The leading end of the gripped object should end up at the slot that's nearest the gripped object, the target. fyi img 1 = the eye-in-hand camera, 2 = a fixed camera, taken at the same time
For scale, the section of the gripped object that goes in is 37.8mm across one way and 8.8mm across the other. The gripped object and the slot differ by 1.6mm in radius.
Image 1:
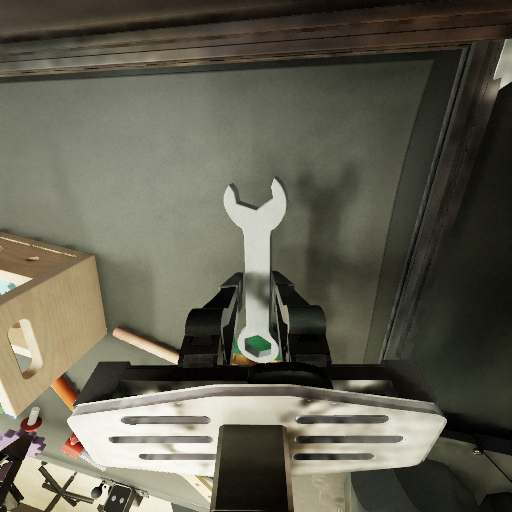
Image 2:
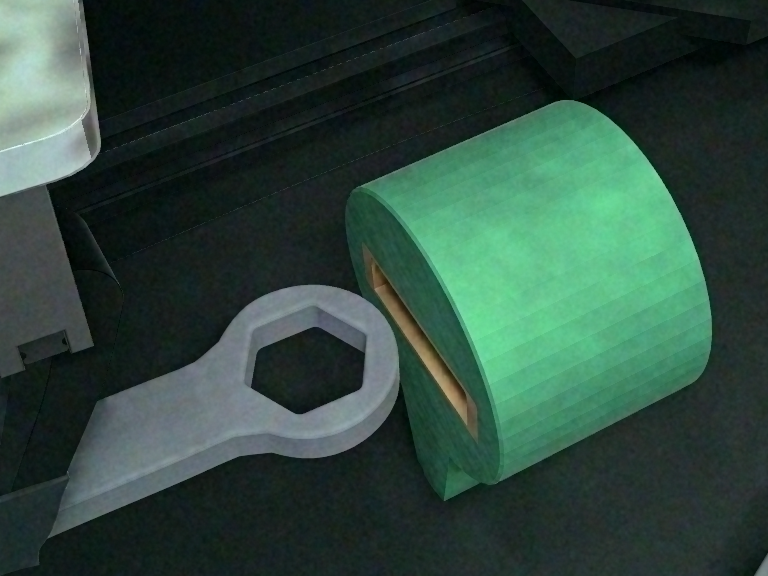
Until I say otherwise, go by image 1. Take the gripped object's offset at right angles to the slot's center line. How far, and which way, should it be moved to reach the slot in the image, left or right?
5 mm left
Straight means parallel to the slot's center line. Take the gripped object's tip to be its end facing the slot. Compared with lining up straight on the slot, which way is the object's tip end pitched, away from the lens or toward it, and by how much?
Away from the lens, 2°
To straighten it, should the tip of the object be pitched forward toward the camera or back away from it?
The tip should be pitched forward toward the camera.
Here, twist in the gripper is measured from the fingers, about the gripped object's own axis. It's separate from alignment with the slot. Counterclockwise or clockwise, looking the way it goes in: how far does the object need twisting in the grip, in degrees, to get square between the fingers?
counterclockwise, 14 degrees
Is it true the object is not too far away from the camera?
Yes
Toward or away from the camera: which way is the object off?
Toward the camera
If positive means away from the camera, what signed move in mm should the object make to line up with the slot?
+1 mm
